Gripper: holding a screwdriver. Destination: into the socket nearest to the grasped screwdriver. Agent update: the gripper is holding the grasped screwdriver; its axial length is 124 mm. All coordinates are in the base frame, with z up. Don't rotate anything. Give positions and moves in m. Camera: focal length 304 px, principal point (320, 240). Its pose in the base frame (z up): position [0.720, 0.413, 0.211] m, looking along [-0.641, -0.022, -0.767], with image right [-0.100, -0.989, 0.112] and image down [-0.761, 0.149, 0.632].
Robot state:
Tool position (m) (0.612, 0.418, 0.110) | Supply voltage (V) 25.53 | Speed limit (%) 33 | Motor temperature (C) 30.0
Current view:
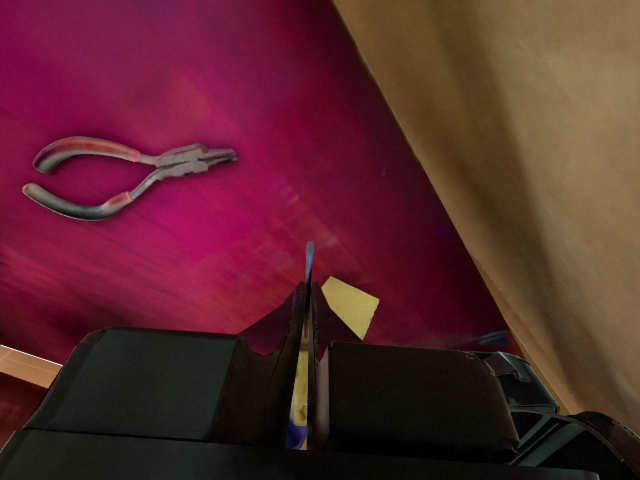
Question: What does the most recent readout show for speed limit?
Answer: 33%
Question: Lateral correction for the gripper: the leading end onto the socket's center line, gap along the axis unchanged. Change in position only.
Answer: (0.003, 0.010, 0.006)
